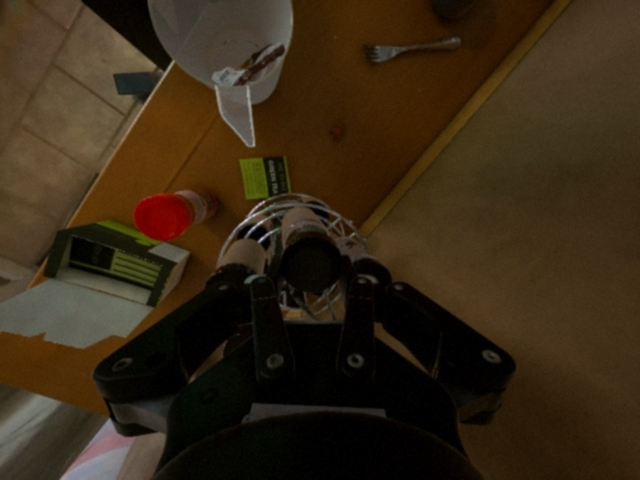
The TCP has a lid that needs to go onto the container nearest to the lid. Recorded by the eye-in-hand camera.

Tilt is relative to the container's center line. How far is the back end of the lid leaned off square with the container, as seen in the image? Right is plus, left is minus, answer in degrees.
-8°
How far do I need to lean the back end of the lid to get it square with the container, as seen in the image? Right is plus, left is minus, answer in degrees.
8°
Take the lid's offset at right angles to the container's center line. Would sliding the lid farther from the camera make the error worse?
Yes
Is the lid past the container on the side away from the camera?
Yes
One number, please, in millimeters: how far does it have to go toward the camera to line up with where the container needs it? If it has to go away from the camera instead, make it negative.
+1.9 mm
